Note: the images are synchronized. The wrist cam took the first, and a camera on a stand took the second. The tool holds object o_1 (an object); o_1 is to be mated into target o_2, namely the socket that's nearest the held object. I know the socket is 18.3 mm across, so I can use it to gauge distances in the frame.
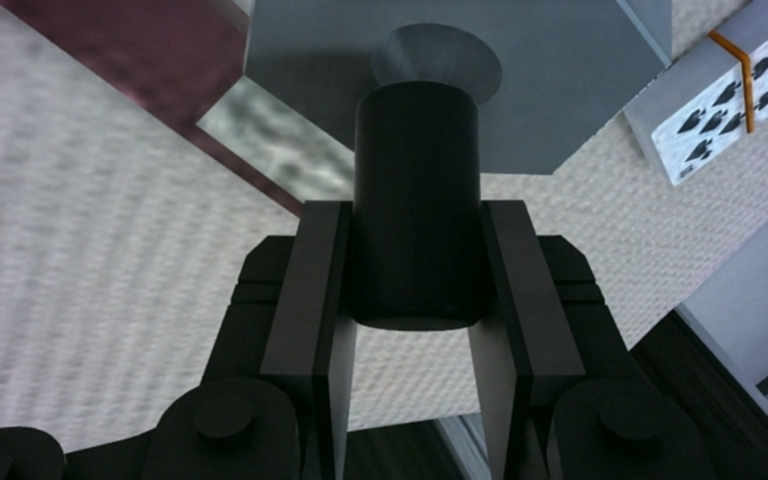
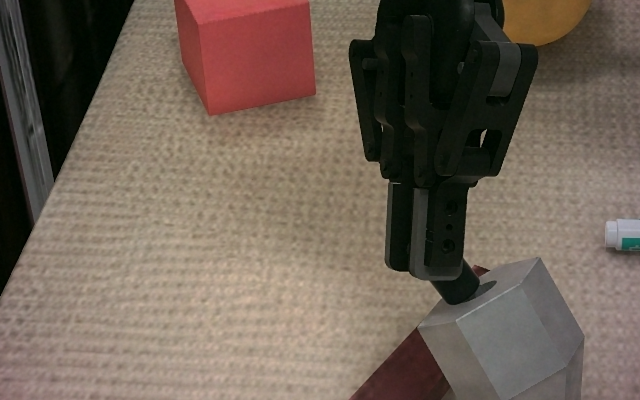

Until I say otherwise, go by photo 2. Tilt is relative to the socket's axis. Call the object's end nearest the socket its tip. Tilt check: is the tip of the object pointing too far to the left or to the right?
right
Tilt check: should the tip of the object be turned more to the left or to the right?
left
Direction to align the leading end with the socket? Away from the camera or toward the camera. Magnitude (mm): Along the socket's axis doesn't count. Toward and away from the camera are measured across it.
toward, 0.3 mm
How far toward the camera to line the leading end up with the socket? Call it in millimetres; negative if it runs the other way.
0.3
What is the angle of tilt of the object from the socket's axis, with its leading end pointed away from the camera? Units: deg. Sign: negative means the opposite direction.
12
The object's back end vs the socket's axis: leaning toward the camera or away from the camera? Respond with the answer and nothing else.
toward
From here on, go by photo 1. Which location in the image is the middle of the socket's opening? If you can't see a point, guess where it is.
(435, 71)
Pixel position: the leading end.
(417, 105)
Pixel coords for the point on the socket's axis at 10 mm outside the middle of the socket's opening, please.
(424, 130)
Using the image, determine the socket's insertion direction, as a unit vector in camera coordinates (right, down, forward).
[0.18, -0.89, 0.42]
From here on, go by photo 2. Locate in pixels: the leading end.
(464, 292)
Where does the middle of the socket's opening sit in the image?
(477, 291)
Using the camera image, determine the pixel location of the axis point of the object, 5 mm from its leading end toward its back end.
(457, 284)
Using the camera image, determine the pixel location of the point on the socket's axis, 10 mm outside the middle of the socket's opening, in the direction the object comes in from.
(466, 271)
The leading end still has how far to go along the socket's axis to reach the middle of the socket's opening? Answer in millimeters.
2.4 mm
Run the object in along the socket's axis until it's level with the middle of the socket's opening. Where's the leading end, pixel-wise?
(467, 297)
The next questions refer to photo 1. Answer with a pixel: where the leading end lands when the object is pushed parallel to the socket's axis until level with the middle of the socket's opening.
(420, 91)
